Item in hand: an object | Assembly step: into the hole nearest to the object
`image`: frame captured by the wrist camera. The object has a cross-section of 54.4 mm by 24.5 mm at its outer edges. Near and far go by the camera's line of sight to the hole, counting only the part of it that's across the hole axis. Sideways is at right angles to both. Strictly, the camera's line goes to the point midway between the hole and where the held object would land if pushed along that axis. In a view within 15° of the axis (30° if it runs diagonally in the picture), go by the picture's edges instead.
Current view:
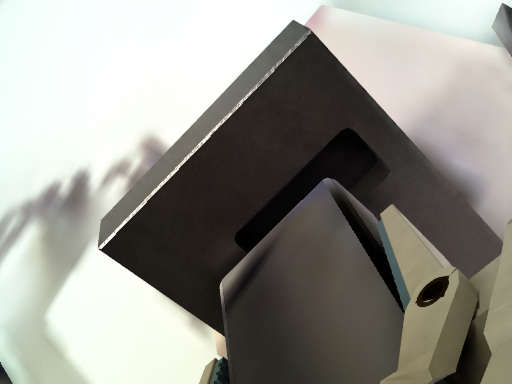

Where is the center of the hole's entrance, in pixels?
[312, 205]
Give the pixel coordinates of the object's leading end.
[294, 248]
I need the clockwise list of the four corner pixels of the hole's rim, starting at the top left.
[230, 239], [347, 123], [393, 171], [279, 278]
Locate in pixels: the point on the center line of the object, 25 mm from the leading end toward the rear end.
[309, 287]
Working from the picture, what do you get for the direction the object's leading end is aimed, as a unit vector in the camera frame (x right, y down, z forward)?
[-0.12, -0.39, 0.92]
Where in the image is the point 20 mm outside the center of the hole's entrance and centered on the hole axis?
[330, 232]
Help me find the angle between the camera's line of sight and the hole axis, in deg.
30 degrees
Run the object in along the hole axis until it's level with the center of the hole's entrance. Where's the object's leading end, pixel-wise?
[292, 242]
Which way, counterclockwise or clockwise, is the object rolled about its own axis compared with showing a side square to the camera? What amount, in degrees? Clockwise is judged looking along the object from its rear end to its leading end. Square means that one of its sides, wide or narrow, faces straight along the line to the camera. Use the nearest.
Counterclockwise, 27 degrees
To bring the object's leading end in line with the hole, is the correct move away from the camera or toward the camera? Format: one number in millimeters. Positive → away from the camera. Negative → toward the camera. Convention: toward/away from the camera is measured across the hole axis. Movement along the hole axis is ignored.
-9.1
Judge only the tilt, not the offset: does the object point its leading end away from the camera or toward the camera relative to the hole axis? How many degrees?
Away, 3 degrees
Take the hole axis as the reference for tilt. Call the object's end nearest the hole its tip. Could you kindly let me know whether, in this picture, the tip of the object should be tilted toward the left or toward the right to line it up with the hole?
The tip should be tilted toward the left.
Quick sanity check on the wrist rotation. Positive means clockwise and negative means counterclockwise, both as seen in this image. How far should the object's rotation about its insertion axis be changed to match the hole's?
2°
